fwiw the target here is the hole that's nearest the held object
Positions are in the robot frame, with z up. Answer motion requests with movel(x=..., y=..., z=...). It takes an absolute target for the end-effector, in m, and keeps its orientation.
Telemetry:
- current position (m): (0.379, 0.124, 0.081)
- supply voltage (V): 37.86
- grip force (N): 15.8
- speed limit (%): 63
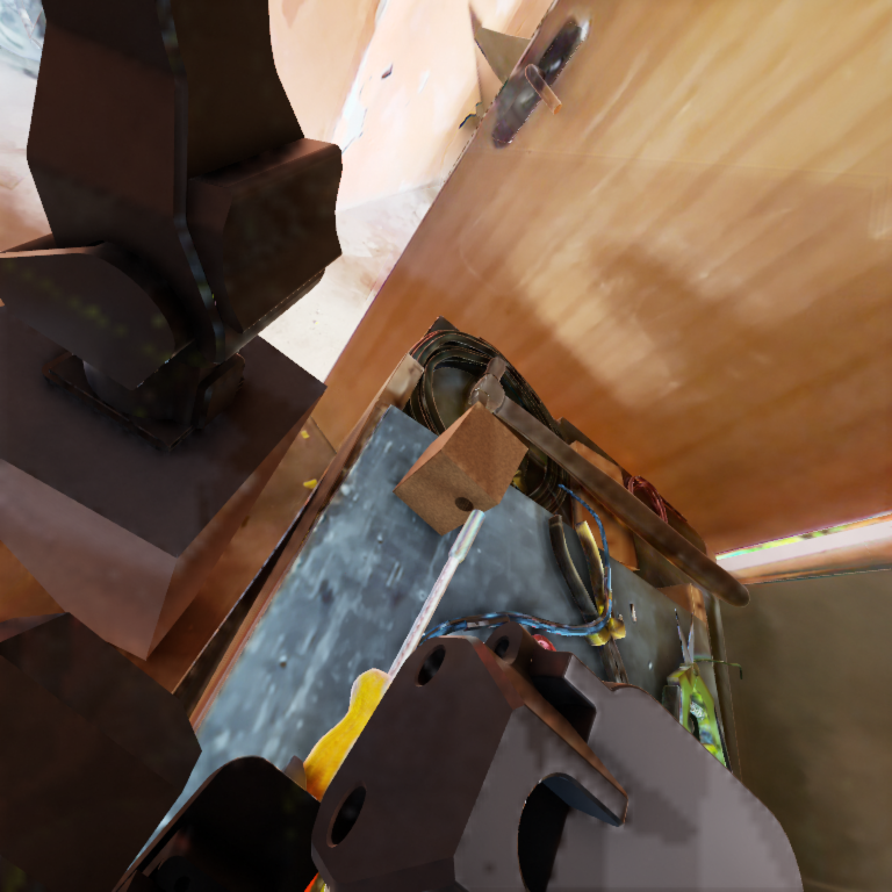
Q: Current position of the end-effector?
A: (0.379, 0.124, 0.081)
